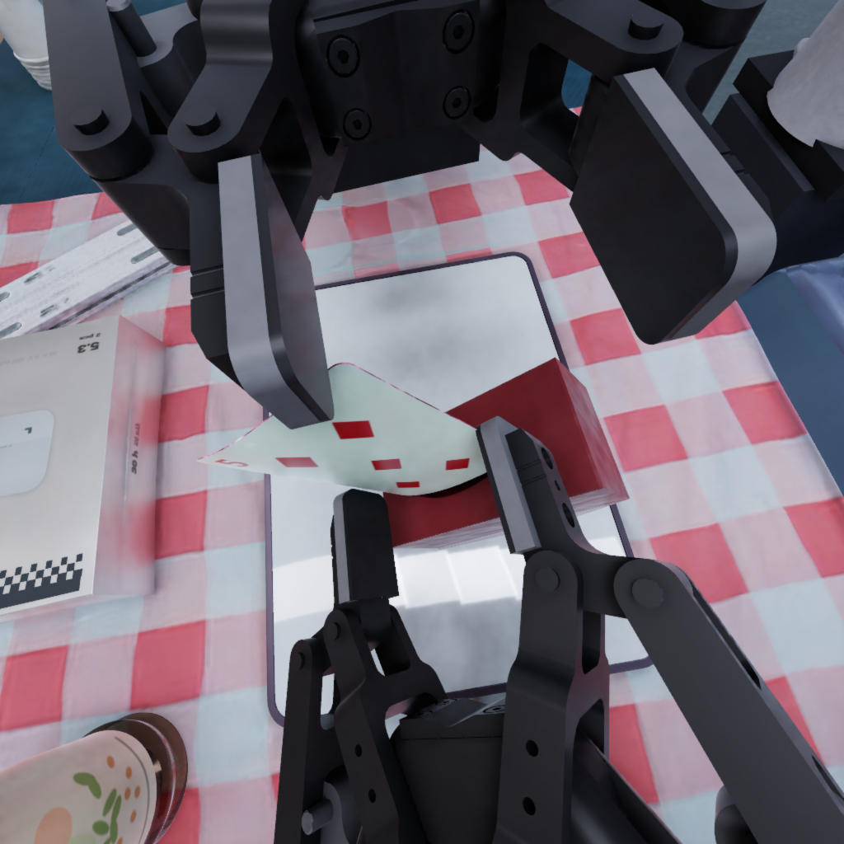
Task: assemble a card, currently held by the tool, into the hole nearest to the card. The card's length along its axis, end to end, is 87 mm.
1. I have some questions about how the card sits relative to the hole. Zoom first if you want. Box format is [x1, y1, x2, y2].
[180, 150, 670, 640]
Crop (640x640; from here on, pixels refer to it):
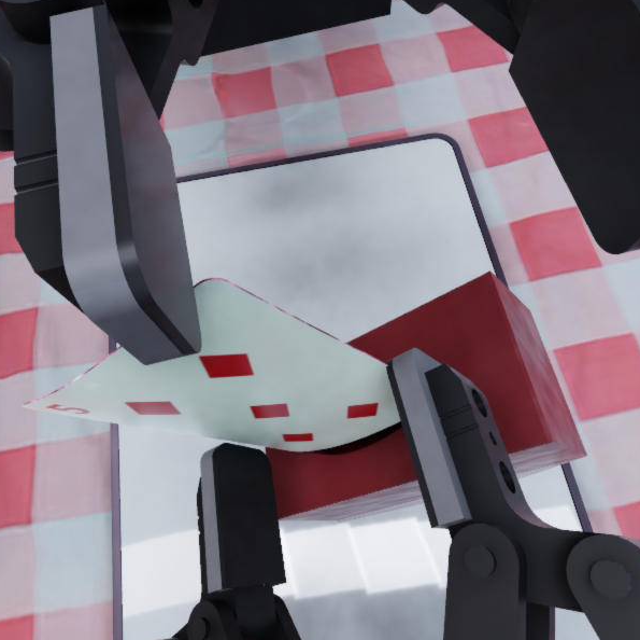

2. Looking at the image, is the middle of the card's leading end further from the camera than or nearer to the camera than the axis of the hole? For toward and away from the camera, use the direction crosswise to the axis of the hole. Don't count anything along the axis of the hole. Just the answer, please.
Nearer

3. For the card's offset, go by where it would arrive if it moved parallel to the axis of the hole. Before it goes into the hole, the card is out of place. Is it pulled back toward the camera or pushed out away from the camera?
Pulled back

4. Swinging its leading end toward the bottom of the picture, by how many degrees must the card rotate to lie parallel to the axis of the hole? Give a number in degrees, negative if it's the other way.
-1

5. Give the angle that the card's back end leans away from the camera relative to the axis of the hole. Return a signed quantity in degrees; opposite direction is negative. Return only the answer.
-3
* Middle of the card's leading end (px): (365, 431)
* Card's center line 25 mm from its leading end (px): (316, 418)
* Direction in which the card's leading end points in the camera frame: [0.59, 0.26, 0.76]
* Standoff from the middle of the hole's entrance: 6.8 mm
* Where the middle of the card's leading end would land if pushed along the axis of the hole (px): (377, 434)
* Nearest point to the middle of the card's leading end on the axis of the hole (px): (357, 428)
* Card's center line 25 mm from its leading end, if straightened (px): (312, 418)
